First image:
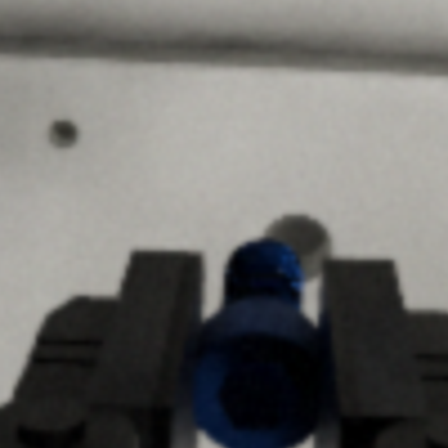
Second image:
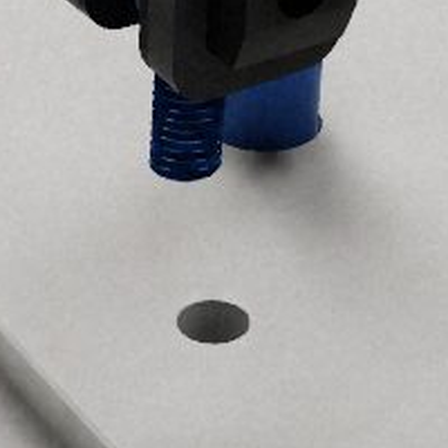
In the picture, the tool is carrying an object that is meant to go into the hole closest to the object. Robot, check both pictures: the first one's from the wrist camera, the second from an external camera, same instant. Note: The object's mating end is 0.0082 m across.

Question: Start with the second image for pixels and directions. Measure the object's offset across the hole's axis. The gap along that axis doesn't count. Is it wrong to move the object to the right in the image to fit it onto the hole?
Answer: No
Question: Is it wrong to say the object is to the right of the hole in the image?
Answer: Yes
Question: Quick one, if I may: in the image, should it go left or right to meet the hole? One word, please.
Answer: right
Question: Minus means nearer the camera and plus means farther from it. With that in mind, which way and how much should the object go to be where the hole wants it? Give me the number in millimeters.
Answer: +8 mm
